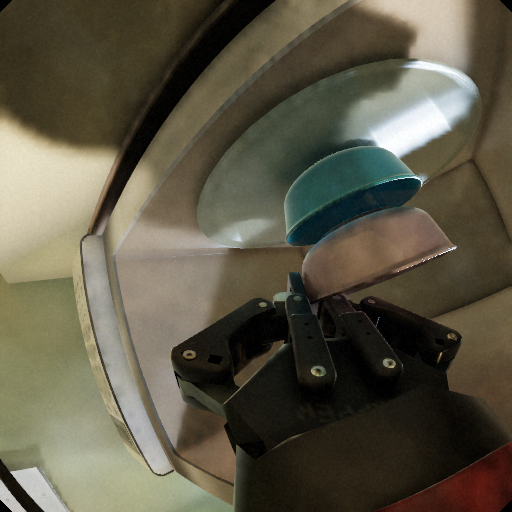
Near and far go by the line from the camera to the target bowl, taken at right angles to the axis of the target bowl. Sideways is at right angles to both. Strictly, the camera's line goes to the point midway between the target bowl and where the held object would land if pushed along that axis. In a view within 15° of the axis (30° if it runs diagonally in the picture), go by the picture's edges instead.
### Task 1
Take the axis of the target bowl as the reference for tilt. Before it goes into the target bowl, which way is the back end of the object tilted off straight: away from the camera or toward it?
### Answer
The back end is tilted 5° toward the camera.
